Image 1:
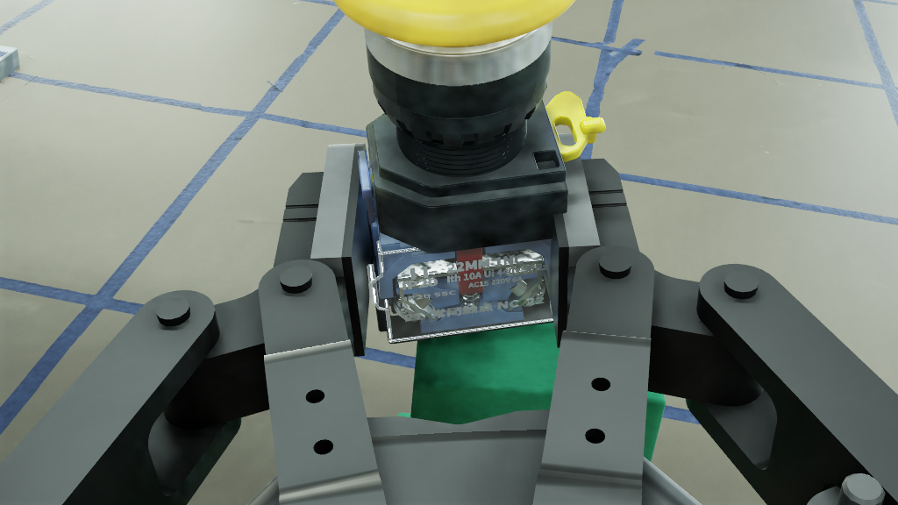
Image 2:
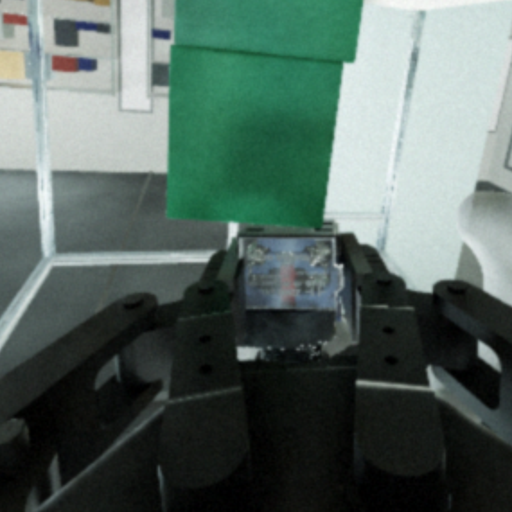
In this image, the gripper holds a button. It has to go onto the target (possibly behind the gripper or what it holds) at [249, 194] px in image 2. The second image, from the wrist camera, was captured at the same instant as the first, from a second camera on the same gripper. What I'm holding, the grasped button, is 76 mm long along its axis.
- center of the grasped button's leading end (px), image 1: [463, 282]
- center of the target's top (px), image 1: [535, 314]
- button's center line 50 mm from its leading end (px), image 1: [455, 76]
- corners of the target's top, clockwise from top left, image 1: [425, 240], [637, 258], [668, 403], [412, 381]
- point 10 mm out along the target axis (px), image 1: [542, 273]
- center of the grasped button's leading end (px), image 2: [290, 226]
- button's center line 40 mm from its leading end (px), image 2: [293, 337]
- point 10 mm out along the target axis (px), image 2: [247, 220]
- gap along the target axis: 9.2 mm
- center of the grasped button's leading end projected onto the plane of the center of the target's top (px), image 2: [293, 202]
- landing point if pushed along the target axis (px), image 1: [458, 321]
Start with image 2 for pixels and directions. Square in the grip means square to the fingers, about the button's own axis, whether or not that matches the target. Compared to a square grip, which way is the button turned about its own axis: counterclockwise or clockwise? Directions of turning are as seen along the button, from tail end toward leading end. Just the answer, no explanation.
counterclockwise
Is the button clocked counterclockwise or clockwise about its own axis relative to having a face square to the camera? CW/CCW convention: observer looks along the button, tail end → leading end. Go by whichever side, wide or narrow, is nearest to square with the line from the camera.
counterclockwise
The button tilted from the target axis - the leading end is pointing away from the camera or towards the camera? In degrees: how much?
away, 14°
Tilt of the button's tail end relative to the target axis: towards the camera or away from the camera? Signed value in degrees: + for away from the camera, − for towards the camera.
-14
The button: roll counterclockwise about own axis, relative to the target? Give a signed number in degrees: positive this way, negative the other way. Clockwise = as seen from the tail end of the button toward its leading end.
10
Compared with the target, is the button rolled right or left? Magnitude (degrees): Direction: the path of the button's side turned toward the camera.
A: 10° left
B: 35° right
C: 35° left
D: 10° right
A
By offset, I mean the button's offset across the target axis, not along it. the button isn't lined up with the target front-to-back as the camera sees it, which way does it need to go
back, away from the camera
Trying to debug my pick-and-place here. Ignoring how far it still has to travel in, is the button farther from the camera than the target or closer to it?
Closer
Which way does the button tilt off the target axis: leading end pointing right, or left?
left
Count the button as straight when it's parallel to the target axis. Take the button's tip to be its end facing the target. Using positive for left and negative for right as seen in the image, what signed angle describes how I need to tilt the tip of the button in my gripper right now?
-7°
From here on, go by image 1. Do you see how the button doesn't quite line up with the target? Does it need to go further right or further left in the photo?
It needs to go further right.
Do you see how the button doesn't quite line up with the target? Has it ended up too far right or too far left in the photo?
It's ended up too far left.
